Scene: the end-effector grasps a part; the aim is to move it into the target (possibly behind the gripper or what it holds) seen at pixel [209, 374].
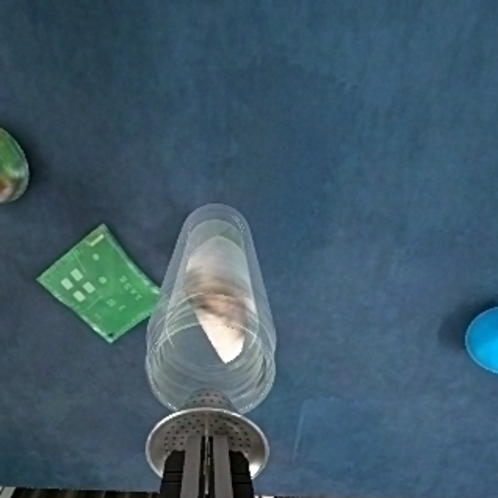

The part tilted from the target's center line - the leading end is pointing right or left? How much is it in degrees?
left, 1°
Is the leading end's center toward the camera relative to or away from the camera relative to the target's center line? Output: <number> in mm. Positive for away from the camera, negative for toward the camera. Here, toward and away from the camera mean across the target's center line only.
16
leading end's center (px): (207, 405)
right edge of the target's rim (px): (267, 377)
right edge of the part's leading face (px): (231, 406)
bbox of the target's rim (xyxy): [152, 324, 267, 417]
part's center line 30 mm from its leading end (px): (206, 460)
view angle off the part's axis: 42°
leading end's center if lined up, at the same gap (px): (209, 377)
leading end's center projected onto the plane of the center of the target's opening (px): (207, 402)
